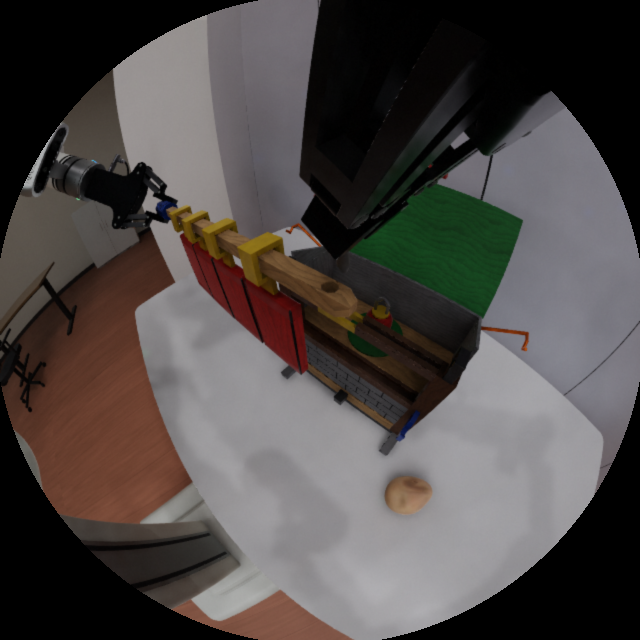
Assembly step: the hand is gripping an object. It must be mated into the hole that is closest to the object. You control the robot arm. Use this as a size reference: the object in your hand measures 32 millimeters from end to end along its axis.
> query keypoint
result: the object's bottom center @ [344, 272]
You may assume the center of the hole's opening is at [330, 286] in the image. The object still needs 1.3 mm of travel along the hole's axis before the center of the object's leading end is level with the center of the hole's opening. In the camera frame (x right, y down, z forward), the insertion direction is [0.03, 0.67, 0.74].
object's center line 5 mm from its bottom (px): [343, 261]
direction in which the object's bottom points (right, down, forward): [0.17, 0.71, 0.69]
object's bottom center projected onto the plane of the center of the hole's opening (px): [344, 274]
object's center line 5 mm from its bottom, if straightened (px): [344, 261]
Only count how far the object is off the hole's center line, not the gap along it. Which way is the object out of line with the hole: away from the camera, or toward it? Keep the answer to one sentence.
It is out of line away from the camera.
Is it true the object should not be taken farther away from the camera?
Yes
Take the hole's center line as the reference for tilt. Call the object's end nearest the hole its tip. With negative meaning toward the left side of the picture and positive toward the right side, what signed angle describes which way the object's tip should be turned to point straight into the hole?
-8°
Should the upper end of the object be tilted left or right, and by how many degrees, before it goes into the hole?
Right, 8 degrees
